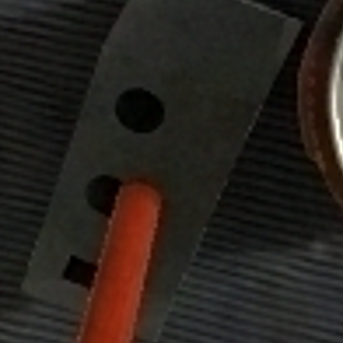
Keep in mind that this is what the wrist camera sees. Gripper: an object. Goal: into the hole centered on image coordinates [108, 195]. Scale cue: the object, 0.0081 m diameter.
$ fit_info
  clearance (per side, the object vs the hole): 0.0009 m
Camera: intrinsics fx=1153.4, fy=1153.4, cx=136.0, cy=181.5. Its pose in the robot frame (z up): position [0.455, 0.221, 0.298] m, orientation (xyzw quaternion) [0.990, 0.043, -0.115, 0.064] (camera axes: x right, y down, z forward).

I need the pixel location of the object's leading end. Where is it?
[140, 195]
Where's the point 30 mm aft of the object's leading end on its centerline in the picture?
[114, 301]
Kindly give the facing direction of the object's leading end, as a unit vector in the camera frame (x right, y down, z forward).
[0.14, -0.57, 0.81]
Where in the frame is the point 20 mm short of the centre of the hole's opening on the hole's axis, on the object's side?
[82, 252]
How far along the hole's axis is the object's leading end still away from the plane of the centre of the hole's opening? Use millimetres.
16.0 mm
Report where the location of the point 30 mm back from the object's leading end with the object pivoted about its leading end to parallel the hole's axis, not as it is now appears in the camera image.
[99, 293]
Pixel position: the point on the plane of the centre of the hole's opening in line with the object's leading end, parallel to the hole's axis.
[158, 151]
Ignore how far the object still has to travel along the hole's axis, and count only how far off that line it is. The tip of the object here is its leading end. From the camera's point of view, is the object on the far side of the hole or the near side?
The near side
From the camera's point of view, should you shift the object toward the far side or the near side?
The far side
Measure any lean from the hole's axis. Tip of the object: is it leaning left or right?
Left.
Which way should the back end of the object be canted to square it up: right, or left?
It should be canted left.
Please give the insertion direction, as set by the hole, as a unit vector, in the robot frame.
[-0.02, 0.42, -0.91]
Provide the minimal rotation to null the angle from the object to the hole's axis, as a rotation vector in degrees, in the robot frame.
[-3, -4, -2]
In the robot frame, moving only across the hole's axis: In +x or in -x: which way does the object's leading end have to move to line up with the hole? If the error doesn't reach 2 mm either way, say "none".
-x
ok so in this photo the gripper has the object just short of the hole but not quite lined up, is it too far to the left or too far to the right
too far to the right
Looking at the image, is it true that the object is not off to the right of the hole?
No
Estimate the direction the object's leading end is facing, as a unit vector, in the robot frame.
[-0.10, 0.46, -0.88]
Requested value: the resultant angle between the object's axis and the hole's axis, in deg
5.3°
